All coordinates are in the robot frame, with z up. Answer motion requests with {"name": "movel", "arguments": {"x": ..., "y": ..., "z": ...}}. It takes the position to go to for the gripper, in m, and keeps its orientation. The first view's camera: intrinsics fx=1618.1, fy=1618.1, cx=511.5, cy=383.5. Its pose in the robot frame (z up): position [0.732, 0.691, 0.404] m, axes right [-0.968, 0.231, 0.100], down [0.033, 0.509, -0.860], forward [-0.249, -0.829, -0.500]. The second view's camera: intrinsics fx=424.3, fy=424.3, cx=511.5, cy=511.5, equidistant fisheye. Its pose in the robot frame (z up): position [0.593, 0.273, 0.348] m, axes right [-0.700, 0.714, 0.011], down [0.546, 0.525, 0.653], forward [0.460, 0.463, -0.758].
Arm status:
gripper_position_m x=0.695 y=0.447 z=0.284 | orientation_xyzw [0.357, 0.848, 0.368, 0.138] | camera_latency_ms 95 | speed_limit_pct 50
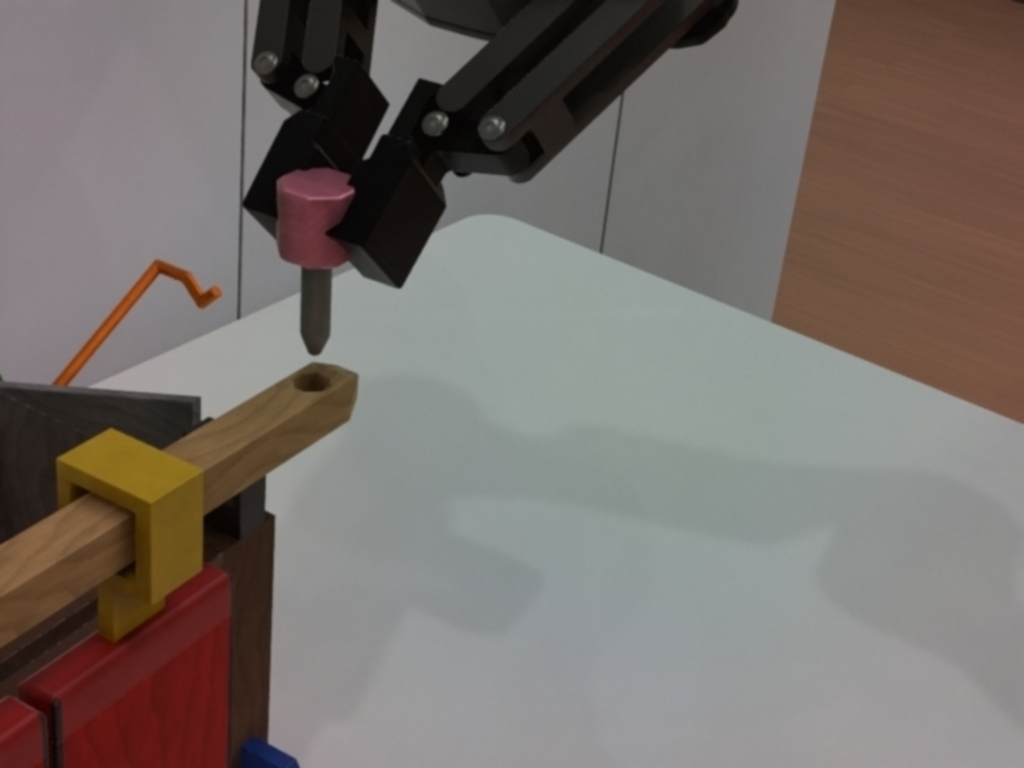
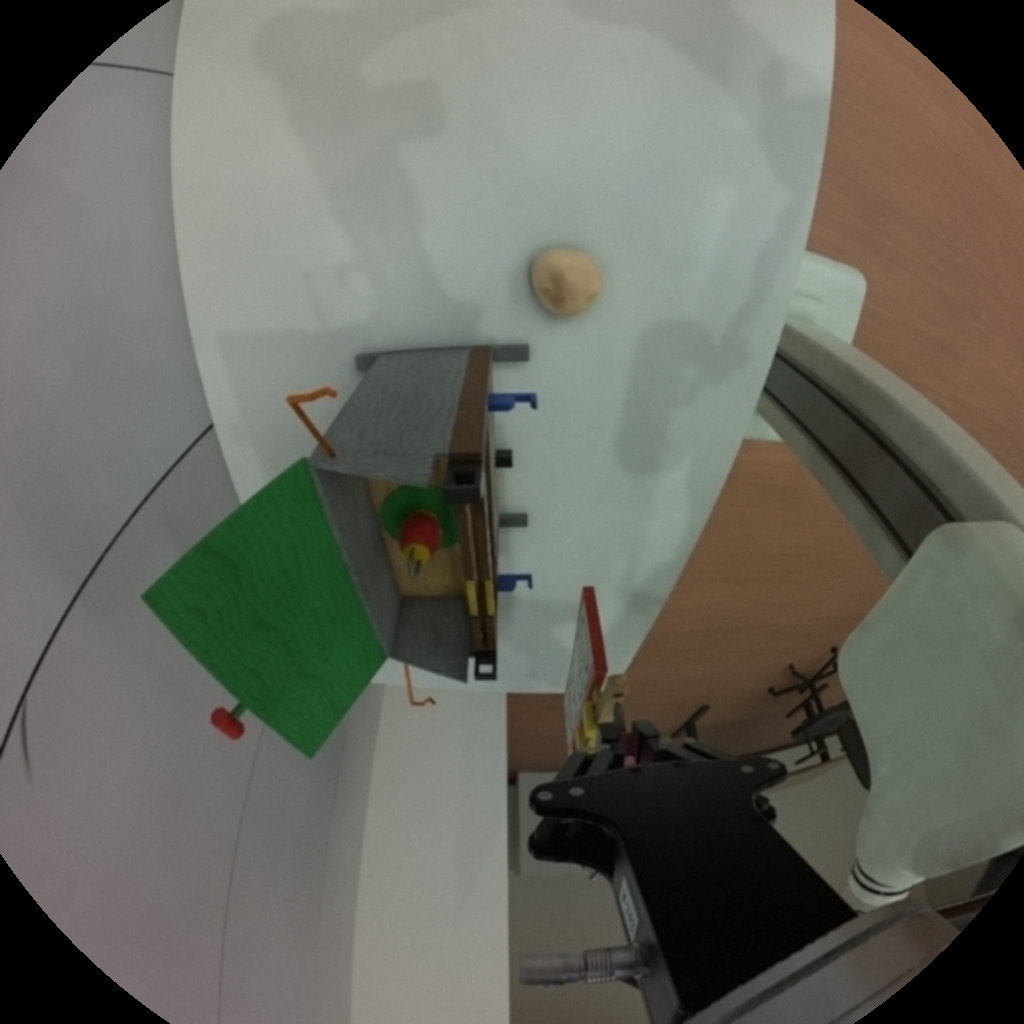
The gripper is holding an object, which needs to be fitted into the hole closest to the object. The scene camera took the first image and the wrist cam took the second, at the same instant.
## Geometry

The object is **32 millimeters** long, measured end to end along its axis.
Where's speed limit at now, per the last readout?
50%

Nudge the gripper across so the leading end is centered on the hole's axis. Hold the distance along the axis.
{"name": "movel", "arguments": {"x": 0.696, "y": 0.449, "z": 0.284}}
